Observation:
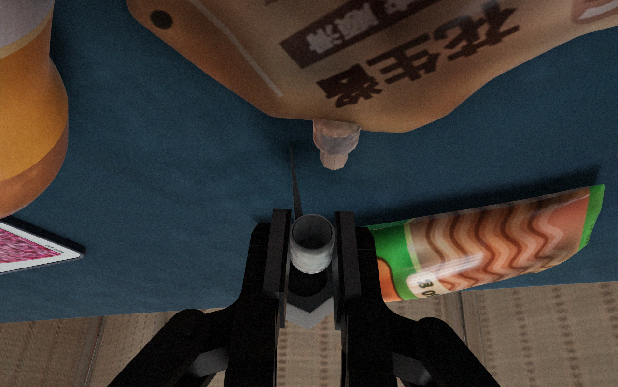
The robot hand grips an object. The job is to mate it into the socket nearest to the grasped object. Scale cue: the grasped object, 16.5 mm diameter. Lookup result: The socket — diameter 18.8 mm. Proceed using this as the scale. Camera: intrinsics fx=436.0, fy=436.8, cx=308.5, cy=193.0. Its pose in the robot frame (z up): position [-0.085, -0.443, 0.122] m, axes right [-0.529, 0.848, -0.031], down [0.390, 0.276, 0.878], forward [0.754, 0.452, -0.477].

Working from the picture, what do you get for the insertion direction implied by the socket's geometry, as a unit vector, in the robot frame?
[0.86, 0.52, 0.00]
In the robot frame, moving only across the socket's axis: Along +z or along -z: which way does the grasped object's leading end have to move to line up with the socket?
+z
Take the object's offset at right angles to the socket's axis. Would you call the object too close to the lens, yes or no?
No
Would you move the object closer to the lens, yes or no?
Yes
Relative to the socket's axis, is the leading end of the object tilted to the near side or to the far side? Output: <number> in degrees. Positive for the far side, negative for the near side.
-5
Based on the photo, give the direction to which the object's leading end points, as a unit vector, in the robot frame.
[0.85, 0.51, 0.10]
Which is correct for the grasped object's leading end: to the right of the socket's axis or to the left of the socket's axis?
Right
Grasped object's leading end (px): (310, 255)
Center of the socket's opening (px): (305, 273)
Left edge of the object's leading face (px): (290, 254)
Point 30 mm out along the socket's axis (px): (306, 245)
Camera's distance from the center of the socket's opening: 17.9 cm
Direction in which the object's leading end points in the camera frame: [-0.02, 0.56, 0.83]
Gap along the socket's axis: 7.6 mm
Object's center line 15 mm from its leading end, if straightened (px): (311, 241)
